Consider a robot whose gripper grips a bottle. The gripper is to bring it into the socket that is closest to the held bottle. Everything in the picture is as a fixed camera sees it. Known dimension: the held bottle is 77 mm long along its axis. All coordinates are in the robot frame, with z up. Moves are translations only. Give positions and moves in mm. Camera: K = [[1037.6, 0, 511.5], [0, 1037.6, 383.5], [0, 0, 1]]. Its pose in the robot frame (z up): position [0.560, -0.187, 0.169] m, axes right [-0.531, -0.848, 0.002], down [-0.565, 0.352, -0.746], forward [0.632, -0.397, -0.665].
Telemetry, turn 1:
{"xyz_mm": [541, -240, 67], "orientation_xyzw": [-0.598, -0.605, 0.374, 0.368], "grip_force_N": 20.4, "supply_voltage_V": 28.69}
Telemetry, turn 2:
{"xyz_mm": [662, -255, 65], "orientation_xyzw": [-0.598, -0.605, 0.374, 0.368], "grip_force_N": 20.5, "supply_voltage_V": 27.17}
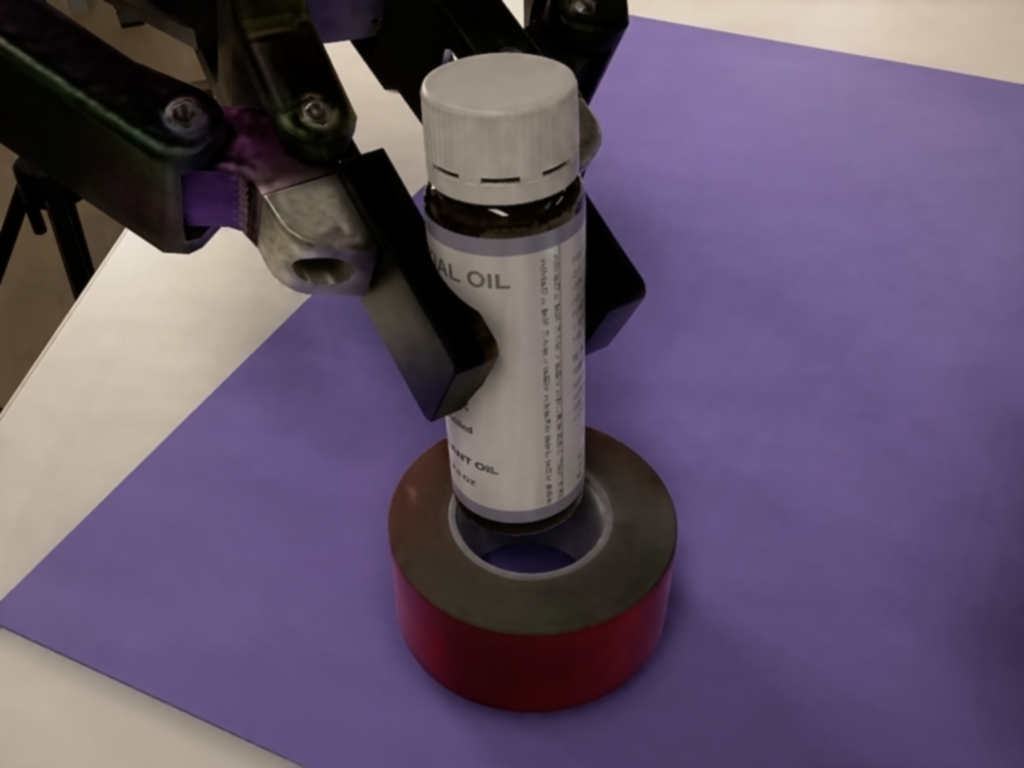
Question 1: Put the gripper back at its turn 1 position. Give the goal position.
[541, -240, 67]
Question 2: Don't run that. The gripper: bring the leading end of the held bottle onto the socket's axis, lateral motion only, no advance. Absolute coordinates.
[659, -255, 65]
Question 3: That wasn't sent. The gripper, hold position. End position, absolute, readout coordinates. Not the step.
[662, -255, 65]
